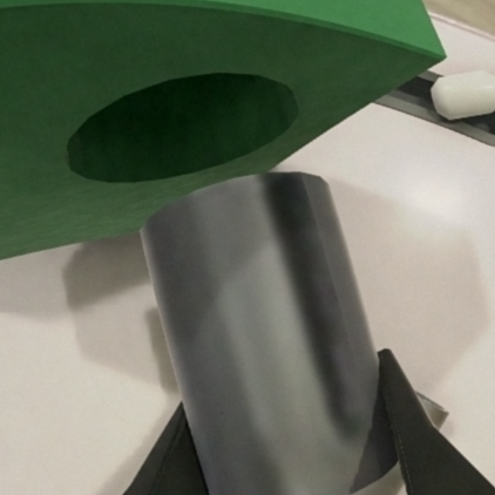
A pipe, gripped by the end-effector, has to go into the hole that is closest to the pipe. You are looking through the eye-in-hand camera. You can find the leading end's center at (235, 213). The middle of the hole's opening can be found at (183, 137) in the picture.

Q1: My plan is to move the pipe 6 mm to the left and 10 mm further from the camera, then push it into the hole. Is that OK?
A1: No. That move goes the wrong way. Tilt the pipe's back end 5° further from the camera, pivoting on its leading end. Shift the pipe 6 mm to the left and 10 mm nearer to the camera. Then push it straight in.
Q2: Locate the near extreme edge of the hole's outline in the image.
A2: (164, 80)
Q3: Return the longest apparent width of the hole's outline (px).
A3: 242 px
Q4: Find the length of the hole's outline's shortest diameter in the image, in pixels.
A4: 95 px
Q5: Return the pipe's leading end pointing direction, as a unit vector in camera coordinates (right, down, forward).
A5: [-0.26, -0.97, -0.02]
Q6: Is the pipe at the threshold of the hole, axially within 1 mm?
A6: No
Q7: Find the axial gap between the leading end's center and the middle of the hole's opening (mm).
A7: 16 mm
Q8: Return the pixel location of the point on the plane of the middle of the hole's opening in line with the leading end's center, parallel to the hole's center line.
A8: (218, 146)
